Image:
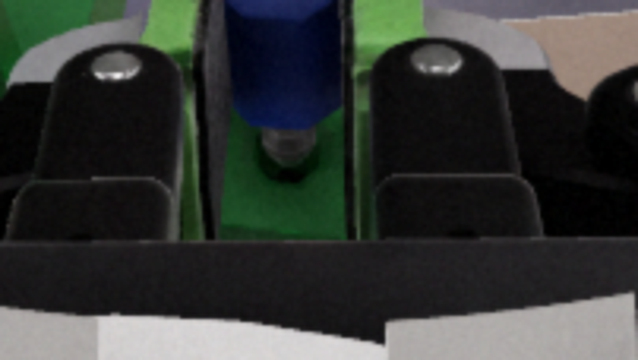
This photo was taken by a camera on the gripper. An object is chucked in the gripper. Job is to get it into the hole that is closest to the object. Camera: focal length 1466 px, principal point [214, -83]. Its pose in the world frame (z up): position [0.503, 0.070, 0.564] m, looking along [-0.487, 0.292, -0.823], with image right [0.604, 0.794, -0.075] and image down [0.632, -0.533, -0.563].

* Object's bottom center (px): [289, 156]
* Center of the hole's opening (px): [286, 146]
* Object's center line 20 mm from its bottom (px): [285, 62]
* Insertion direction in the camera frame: [0.07, 0.56, 0.82]
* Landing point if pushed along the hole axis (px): [290, 165]
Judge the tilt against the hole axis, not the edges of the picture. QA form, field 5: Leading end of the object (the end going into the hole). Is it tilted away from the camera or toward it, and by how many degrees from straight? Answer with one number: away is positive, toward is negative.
-9°
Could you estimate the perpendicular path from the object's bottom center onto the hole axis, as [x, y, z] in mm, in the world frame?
[-2.5, 1.4, 0.0]
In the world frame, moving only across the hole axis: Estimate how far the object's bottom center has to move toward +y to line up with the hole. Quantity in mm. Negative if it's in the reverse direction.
+1
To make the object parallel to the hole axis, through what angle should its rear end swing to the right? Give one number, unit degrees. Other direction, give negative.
-1
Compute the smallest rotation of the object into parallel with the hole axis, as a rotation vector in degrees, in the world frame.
[6, 7, 0]
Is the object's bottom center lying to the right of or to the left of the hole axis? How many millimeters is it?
0 mm
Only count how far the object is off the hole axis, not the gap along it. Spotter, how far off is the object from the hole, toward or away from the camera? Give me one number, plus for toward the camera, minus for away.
+3 mm
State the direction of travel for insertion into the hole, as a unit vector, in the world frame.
[0.00, 0.00, -1.00]
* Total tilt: 9°
